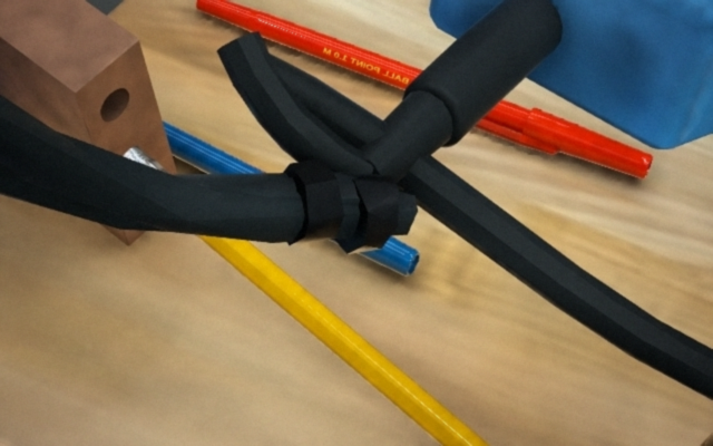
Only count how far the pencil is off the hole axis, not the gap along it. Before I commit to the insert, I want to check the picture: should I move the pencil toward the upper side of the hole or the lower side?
Move it toward the upper side in the picture.

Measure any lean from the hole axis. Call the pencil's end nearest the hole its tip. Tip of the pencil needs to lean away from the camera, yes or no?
Yes

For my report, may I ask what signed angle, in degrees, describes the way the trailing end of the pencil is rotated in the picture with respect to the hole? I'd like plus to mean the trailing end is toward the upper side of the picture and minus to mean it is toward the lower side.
-3°

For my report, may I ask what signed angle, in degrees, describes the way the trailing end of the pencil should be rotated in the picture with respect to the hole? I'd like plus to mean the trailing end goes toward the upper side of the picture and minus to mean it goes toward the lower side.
+3°
